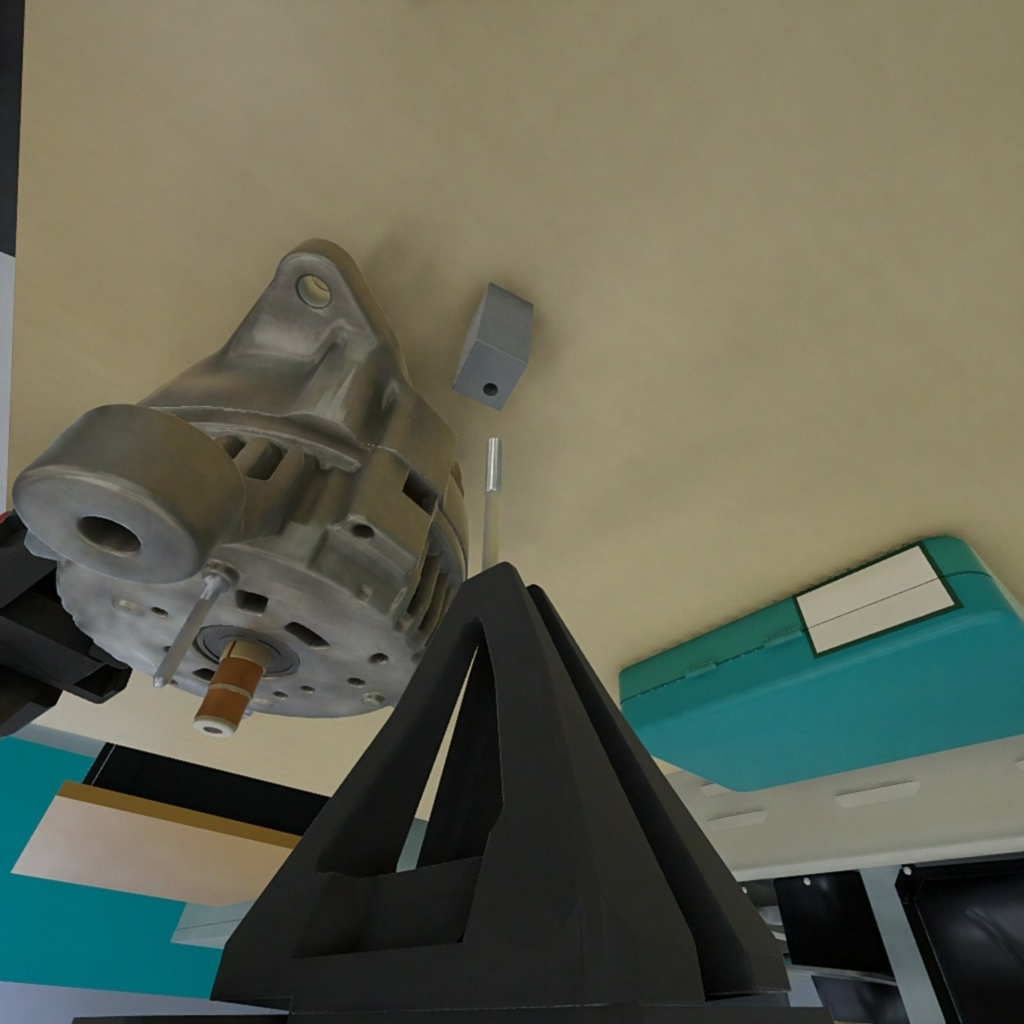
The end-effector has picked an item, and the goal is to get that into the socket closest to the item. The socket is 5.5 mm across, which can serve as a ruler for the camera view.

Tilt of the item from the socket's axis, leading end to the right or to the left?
Left

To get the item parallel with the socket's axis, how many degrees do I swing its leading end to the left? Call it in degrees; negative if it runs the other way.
-4

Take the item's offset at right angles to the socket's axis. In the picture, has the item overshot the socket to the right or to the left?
It has overshot to the right.
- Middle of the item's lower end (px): (494, 442)
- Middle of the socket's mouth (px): (490, 389)
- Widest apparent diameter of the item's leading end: 15 px
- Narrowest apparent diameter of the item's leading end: 12 px
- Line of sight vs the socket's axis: 33°
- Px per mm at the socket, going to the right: 2.8
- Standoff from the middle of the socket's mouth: 29.3 mm
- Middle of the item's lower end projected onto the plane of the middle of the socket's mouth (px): (502, 392)
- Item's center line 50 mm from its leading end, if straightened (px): (476, 564)
